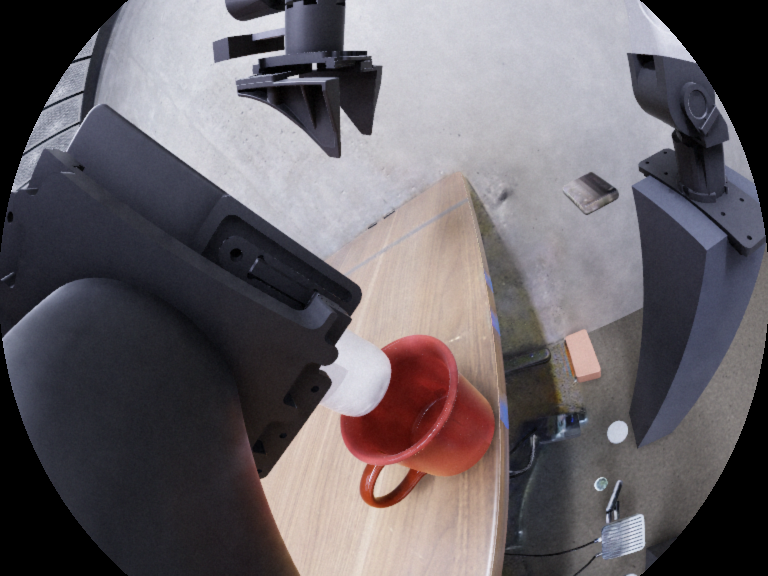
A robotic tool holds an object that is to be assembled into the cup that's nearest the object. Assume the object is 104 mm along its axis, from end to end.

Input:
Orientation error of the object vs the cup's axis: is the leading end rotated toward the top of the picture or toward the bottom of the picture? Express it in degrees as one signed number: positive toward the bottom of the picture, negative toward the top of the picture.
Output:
-7

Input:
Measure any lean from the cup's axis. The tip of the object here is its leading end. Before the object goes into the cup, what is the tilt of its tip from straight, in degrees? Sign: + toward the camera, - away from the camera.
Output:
+6°

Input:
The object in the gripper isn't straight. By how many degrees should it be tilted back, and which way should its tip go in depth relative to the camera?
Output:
6°, tip away from the camera

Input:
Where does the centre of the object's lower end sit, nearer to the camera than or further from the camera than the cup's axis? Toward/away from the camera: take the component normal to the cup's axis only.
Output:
further

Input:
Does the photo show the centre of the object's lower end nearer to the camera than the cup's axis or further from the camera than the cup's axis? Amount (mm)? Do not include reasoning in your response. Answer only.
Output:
further, 11.4 mm
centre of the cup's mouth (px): (389, 393)
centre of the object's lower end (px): (371, 386)
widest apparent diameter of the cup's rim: 133 px
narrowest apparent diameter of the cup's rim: 89 px
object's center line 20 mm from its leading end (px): (346, 373)
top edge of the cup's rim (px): (426, 338)
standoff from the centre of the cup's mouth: 7.0 mm
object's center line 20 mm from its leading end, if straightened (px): (349, 371)
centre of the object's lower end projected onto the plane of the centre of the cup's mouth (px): (378, 390)
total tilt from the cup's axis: 9 degrees
